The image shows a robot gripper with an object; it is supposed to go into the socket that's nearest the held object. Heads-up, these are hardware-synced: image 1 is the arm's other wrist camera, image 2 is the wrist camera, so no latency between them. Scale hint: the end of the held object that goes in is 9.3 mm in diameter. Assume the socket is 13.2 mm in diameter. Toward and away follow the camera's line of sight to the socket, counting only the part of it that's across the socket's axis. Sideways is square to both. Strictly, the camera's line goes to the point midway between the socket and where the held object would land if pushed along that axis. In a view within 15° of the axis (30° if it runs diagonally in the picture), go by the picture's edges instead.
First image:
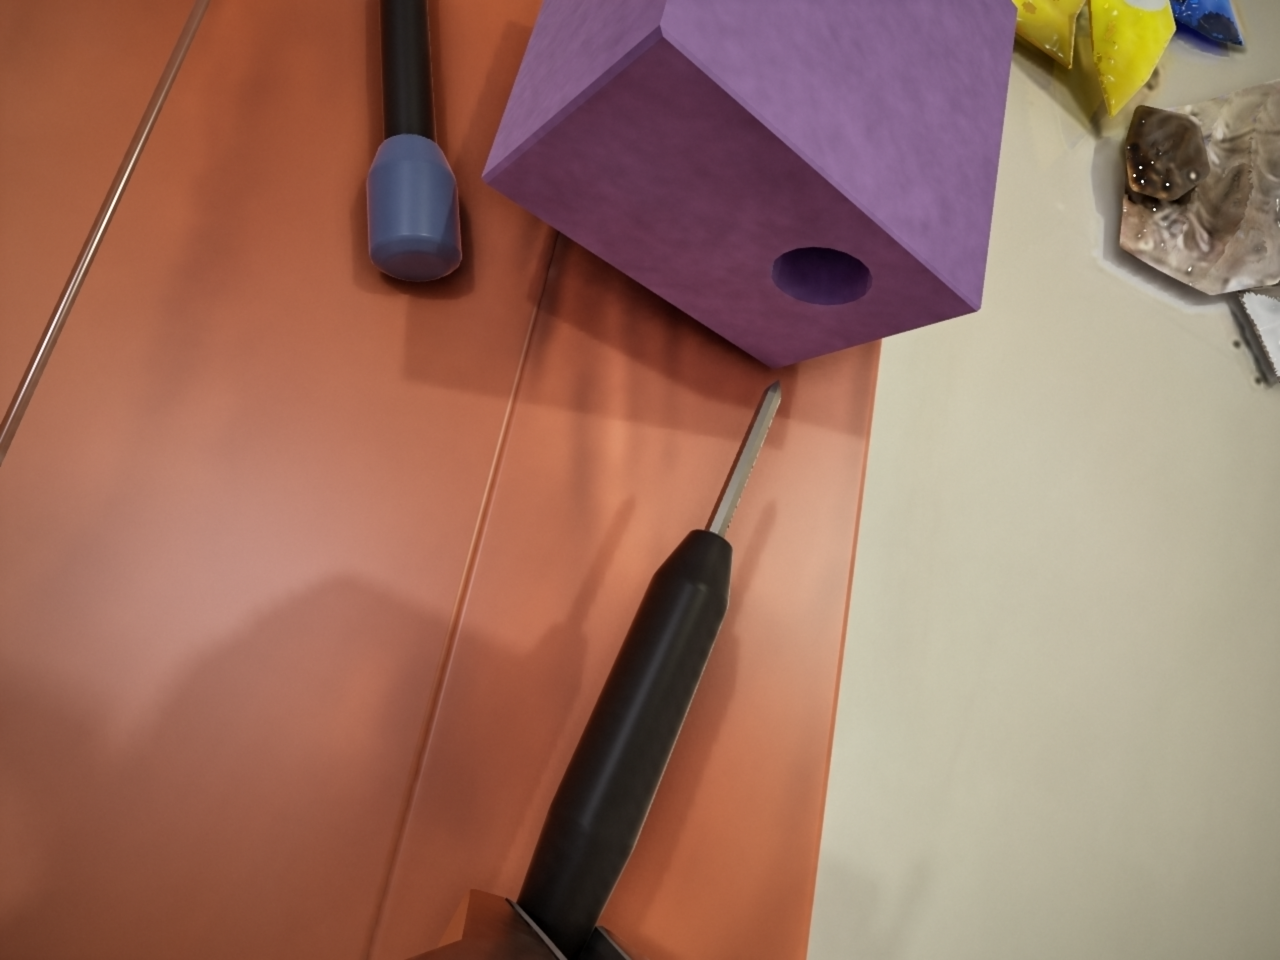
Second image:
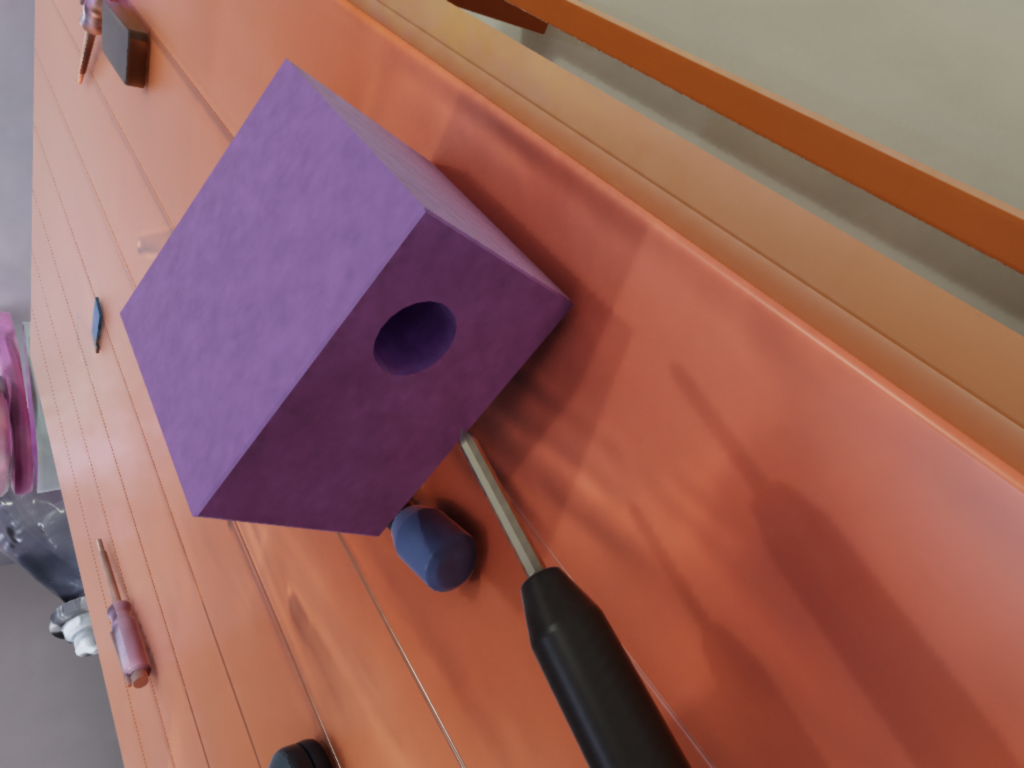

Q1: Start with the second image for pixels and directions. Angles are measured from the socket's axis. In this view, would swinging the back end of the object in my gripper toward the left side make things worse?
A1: Yes
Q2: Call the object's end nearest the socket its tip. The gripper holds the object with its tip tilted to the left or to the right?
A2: The tip is tilted to the right.
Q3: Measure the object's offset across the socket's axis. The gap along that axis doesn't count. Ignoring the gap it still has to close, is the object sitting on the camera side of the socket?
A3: No
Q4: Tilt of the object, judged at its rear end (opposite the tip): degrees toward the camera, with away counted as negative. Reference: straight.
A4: -8°
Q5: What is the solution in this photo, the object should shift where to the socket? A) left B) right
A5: B
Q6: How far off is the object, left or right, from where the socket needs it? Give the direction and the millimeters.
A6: 2.3 mm left
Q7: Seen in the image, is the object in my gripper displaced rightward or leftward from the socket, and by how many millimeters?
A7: Leftward, 2.3 mm
